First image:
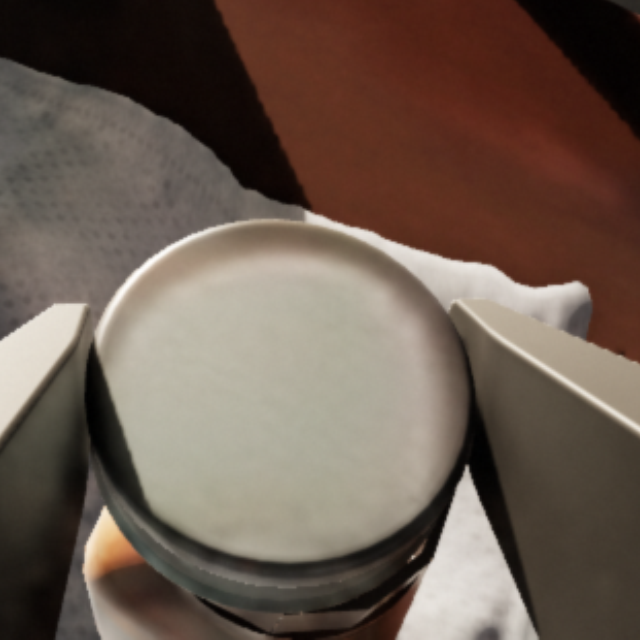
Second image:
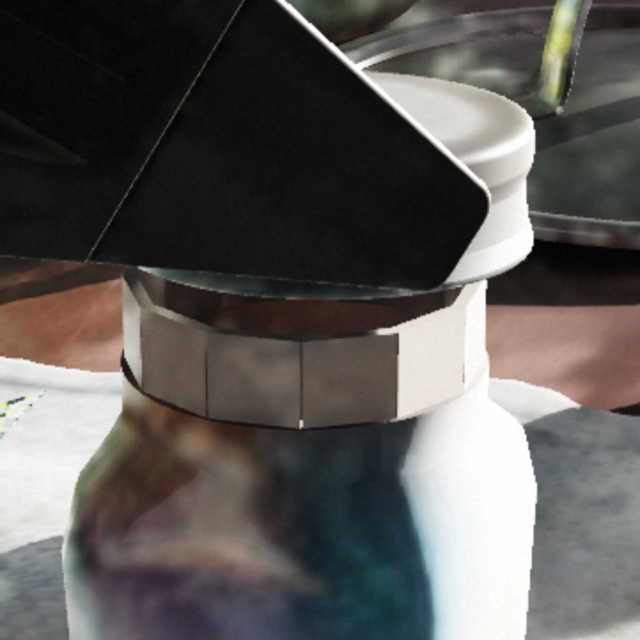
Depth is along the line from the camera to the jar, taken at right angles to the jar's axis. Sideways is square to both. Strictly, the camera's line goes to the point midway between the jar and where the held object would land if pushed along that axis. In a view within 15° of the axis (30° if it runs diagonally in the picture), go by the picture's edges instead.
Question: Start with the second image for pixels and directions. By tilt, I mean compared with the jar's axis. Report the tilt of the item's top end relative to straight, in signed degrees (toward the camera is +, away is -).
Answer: -4°
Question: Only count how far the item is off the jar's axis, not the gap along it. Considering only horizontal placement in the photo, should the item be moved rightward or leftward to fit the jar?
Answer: It should be moved leftward.
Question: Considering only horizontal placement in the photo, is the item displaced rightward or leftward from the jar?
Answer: It's displaced rightward.
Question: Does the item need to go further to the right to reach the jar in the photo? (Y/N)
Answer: N
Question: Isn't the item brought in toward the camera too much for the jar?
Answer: No
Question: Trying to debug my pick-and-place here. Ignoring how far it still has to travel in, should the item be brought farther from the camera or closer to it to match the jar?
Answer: Closer
